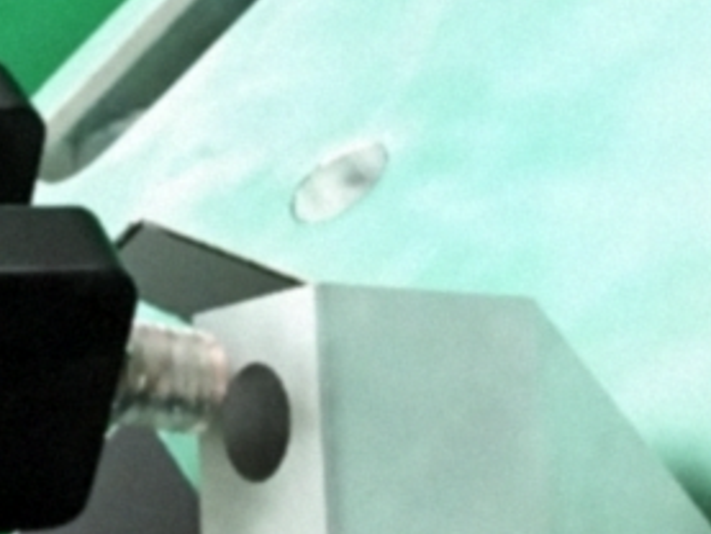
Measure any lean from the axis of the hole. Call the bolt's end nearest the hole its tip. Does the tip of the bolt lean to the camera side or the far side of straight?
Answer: It leans to the far side, by 6°.

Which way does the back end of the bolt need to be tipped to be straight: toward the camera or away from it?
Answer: The back end needs to be tipped away from the camera.

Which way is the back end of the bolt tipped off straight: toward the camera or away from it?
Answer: The back end is tipped toward the camera.

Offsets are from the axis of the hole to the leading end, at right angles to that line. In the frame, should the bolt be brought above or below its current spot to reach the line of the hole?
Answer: Below

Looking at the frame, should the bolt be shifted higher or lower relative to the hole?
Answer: Lower

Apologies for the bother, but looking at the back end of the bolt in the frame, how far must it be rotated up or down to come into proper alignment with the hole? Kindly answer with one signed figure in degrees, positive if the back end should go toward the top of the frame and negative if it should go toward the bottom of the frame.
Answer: -6°

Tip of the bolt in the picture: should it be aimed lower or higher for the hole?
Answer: higher

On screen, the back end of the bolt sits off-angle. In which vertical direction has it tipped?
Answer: Up

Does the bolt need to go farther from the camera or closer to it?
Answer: Closer to the camera, by 6.9 mm.

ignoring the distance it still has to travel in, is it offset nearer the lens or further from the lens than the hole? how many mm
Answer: further from the lens, 6.9 mm
